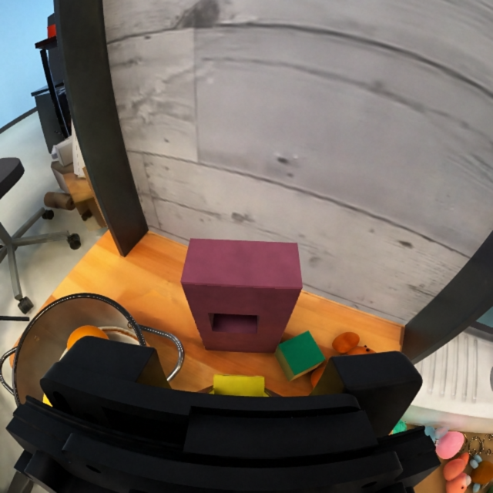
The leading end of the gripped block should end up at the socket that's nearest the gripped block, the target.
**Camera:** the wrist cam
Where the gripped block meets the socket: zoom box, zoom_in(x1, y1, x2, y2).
zoom_in(170, 280, 300, 410)
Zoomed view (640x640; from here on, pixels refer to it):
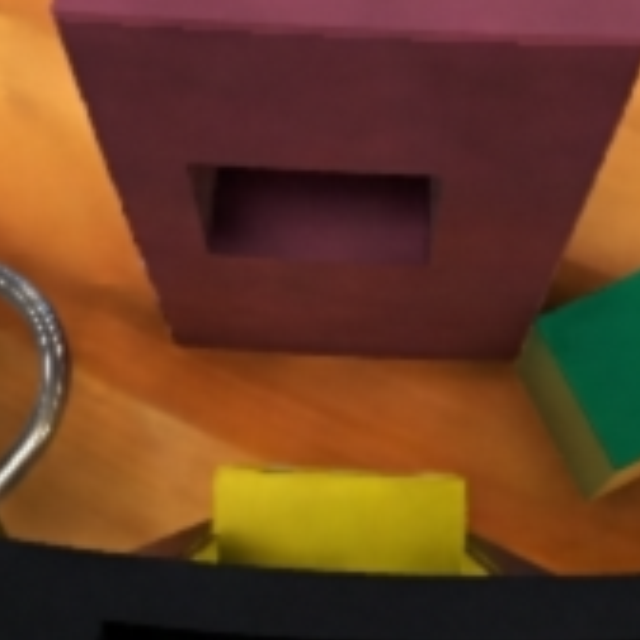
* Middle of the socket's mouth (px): (316, 219)
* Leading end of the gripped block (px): (345, 471)
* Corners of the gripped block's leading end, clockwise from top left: (214, 465), (242, 461), (455, 472), (468, 478)
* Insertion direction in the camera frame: [0.03, -0.76, 0.65]
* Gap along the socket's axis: 35 mm
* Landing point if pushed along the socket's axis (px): (356, 228)
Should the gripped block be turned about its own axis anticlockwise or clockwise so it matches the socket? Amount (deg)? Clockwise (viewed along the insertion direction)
1° clockwise
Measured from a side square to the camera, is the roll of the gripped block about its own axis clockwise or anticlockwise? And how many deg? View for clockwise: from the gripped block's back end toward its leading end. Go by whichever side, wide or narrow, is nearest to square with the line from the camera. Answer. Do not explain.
2° anticlockwise
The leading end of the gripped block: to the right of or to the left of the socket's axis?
Right
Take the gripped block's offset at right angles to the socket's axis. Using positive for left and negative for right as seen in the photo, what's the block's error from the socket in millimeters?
-6 mm
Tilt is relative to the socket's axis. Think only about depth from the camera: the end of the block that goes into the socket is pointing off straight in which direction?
Toward the camera
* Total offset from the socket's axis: 6 mm
